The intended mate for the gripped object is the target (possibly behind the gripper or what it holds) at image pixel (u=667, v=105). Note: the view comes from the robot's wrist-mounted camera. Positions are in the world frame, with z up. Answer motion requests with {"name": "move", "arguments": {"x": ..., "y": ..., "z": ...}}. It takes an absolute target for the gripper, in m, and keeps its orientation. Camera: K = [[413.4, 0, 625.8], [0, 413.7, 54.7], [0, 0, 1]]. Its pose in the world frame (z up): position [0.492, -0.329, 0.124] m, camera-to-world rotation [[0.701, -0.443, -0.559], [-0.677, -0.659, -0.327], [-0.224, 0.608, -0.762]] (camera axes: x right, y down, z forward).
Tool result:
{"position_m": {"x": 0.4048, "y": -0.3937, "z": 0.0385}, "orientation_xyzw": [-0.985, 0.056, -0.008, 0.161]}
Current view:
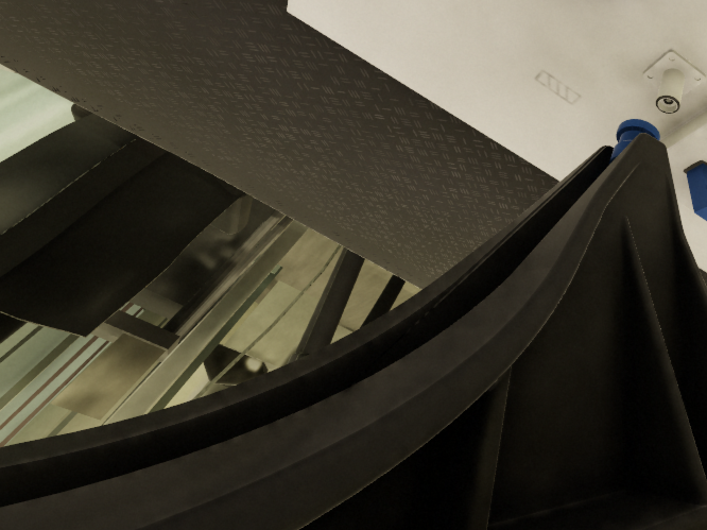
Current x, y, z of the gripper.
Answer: {"x": 0.4048, "y": -0.3937, "z": 0.0385}

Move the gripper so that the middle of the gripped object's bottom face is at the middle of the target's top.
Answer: {"name": "move", "arguments": {"x": 0.4145, "y": -0.3952, "z": 0.0290}}
